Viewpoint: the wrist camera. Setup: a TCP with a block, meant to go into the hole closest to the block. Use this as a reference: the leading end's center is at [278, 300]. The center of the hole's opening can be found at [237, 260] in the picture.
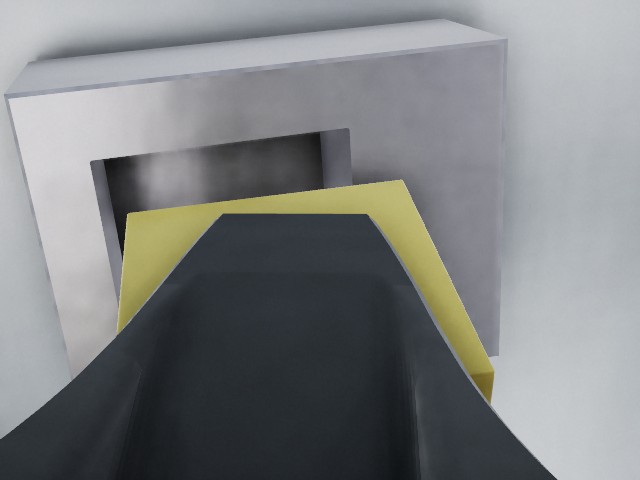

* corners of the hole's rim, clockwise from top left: [89, 160], [349, 127], [361, 344], [133, 384]
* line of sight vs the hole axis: 25°
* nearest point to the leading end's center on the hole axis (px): [245, 286]
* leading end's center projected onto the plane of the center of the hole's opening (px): [268, 274]
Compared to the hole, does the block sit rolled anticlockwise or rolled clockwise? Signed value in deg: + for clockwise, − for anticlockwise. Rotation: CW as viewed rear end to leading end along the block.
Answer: -1
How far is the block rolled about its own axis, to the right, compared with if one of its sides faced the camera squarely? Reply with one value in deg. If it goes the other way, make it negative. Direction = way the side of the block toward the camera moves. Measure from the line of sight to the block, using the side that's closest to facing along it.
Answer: 3
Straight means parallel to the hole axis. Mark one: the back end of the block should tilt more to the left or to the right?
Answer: right
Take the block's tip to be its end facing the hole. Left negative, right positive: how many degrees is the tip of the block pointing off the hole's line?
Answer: 7°
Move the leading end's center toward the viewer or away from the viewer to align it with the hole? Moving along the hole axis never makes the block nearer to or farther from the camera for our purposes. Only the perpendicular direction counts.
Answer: toward
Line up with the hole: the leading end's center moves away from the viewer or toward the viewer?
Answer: toward
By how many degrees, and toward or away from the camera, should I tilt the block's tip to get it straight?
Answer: 11 degrees, away from the camera.
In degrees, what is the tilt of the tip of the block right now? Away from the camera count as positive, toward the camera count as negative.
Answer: -11°
